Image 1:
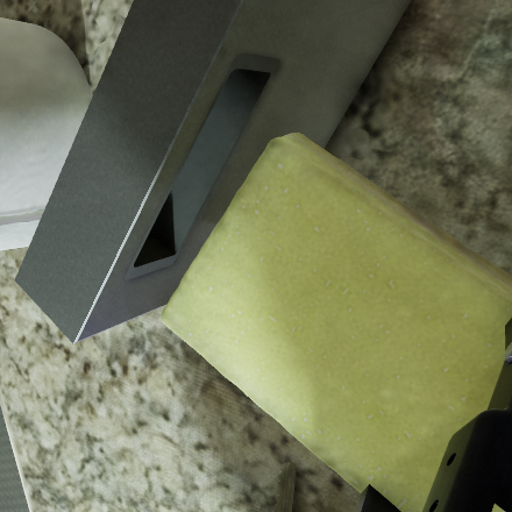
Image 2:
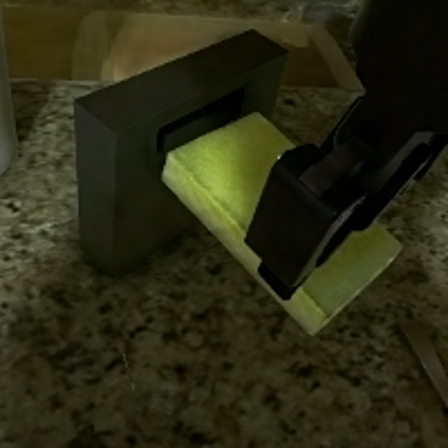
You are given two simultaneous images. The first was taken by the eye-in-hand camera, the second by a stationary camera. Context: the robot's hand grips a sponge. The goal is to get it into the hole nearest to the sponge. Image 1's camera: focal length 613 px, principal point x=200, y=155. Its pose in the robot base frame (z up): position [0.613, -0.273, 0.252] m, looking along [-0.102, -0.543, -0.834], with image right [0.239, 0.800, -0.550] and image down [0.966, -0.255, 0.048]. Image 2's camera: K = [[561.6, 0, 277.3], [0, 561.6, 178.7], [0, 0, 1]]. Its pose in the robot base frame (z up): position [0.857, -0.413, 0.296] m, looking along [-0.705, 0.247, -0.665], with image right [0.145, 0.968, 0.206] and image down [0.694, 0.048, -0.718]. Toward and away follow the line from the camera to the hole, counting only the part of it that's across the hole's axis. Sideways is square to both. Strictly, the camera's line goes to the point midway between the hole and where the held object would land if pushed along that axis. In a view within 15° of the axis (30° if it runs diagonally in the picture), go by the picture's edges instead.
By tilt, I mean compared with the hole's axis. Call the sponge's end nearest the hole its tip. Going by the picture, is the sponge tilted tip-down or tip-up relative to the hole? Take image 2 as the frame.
tip-up
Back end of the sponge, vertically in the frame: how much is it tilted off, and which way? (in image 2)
8°, down
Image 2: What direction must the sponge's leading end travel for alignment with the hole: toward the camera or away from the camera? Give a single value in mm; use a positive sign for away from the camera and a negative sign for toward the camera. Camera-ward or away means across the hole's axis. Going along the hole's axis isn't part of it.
6.4
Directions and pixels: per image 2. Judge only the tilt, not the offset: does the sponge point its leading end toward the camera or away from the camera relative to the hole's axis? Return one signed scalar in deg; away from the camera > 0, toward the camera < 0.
-4
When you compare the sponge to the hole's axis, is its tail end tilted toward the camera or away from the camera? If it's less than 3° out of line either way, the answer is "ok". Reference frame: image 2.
away
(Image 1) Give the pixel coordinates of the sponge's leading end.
x=223, y=224
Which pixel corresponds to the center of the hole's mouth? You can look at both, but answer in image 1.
x=200, y=171
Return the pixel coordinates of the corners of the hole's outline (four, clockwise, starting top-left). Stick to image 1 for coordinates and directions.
x=232, y=67, x=271, y=73, x=175, y=254, x=131, y=268
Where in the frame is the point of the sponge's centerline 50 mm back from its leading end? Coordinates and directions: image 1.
x=362, y=332
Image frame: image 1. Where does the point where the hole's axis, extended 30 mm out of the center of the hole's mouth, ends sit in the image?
x=275, y=229
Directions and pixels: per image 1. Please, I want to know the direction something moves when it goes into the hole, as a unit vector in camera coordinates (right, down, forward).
[-0.72, -0.54, 0.44]
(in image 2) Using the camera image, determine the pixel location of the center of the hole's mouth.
x=202, y=121
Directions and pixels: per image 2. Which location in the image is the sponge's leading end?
x=209, y=141
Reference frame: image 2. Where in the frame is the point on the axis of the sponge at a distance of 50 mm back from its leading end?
x=271, y=202
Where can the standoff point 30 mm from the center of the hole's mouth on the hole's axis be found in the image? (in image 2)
x=240, y=149
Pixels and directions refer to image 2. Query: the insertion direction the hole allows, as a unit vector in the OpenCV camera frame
[-0.76, -0.54, 0.35]
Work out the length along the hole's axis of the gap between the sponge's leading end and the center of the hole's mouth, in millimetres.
14.9 mm
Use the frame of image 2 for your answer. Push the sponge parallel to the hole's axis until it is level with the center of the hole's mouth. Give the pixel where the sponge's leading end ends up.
x=191, y=128
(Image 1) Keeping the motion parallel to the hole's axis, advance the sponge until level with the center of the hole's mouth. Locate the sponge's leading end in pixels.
x=188, y=196
